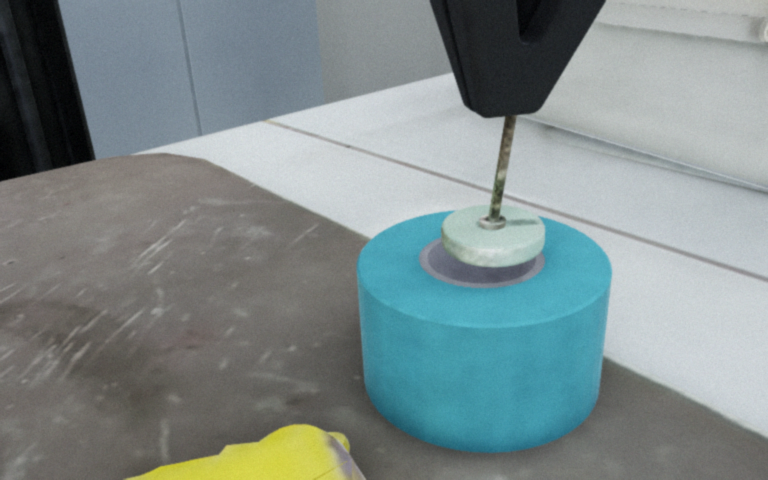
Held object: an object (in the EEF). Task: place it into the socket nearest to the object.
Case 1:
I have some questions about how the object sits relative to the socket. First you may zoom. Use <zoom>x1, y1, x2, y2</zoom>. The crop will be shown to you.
<zoom>360, 70, 630, 340</zoom>
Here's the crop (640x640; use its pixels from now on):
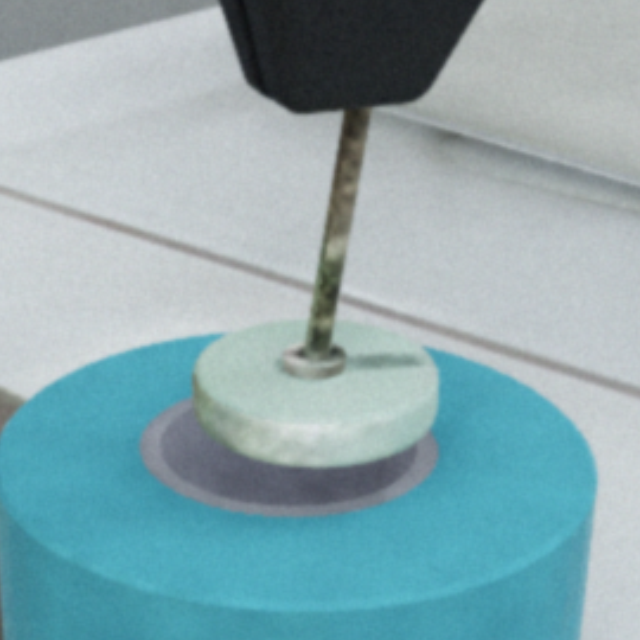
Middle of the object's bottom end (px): [313, 410]
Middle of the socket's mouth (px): [287, 444]
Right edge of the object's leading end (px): [436, 413]
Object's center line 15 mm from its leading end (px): [316, 265]
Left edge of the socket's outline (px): [159, 440]
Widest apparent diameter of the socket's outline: 256 px
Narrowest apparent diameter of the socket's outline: 115 px
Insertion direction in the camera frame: [0.05, 0.90, 0.43]
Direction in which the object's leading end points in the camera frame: [0.06, 0.89, 0.46]
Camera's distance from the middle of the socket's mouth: 16.2 cm
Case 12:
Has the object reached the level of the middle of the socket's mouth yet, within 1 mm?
No
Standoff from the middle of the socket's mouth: 5.4 mm
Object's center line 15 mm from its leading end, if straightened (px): [317, 263]
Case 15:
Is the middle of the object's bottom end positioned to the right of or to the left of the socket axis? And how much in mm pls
Right, 2.5 mm
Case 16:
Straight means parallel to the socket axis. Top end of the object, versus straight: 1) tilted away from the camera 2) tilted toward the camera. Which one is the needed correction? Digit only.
1
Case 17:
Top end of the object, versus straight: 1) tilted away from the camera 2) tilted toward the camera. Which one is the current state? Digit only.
2
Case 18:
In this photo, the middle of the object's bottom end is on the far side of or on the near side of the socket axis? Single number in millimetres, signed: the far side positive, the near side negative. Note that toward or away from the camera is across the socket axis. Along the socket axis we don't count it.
-3.6
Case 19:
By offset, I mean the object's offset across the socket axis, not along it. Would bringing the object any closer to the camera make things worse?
Yes
